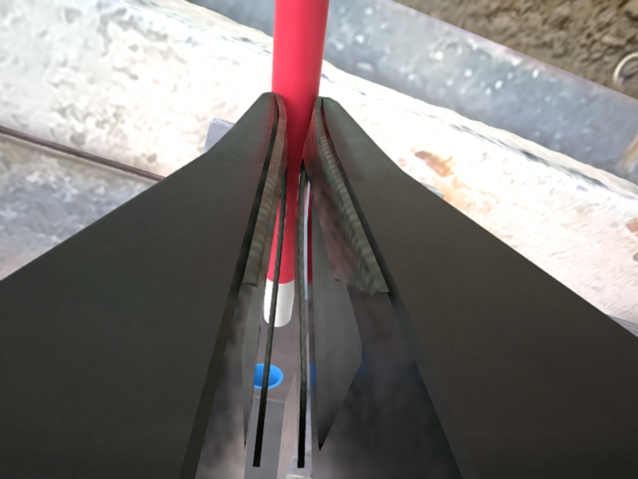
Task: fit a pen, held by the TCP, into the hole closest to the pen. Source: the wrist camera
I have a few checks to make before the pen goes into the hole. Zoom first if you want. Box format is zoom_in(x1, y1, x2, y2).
zoom_in(190, 230, 380, 420)
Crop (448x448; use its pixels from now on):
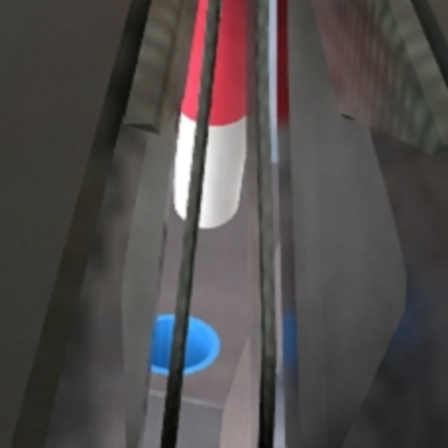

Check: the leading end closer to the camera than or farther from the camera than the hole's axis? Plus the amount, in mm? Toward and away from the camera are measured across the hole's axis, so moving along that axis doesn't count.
2.6 mm farther

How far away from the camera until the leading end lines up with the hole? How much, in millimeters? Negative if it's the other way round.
-2.6

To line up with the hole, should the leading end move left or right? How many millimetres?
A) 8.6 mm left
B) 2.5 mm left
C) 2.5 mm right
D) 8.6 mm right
B

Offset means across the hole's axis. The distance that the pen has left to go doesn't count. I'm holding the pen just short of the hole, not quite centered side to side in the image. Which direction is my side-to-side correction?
Leftward.

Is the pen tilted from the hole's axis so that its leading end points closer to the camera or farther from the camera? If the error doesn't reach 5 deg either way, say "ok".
farther

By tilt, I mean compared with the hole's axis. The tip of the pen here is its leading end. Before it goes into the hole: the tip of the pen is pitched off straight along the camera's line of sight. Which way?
Away from the lens
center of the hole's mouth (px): (174, 343)
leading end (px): (205, 206)
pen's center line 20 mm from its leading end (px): (214, 97)
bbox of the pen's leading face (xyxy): [173, 180, 237, 232]
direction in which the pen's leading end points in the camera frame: [-0.11, 0.72, 0.68]

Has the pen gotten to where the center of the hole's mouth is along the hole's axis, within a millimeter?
no
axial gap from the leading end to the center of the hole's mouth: 19.1 mm
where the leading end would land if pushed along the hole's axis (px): (194, 331)
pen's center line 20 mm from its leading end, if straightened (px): (219, 59)
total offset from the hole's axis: 3.6 mm
